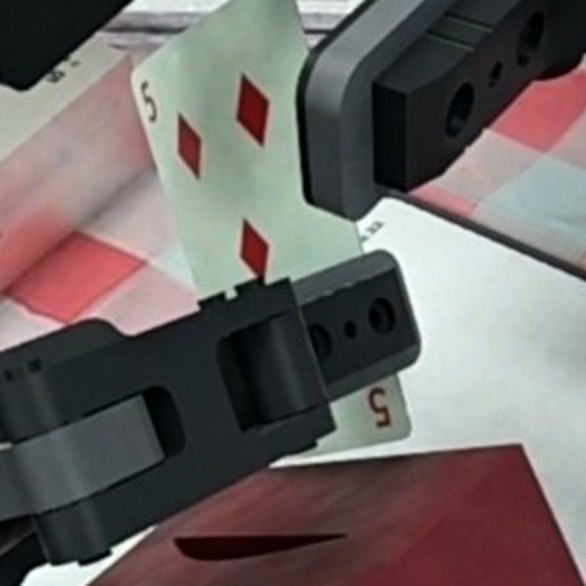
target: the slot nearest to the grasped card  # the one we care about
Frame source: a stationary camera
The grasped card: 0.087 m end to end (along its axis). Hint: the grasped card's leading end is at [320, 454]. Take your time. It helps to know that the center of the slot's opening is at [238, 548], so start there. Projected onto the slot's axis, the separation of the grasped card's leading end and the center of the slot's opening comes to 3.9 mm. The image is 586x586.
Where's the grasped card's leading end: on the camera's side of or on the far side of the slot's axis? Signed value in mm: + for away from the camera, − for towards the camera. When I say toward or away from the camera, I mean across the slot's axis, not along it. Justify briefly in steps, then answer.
Leading end at [320, 454], slot at [238, 548]
Gap along the axis ≈ 3.9 mm
Pushed straight in, it lands at [328, 469]
Its miss has a component of 23.5 px away from the camera
Scale that way ≈ 1.52 px/mm
Offset = 23.5 / 1.52 = 15.5 mm
Answer: 15.5
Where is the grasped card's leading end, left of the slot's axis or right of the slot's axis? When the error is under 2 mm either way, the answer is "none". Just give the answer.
right
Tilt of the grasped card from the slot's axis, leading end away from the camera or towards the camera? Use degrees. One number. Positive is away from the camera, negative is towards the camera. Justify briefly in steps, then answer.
If it were straight, the grasped card would be seen about 73° from end-on
It's seen about 83° from end-on
Its back end leans 83 - 73 = 10° away from the camera, so its leading end points towards the camera
Answer: -10
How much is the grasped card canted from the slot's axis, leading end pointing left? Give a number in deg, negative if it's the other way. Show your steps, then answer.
Leading end at [320, 454]
50 mm back along its center line: [249, 216]
If it were straight, that would be at [206, 239]
The difference has a component of 52.4 px right
At about 5.13 px/mm, that's 52.4 / 5.13 = 10.2 mm
Its back end leans asin(10.2 / 50) = 12° that way, so its leading end points left
Answer: 12
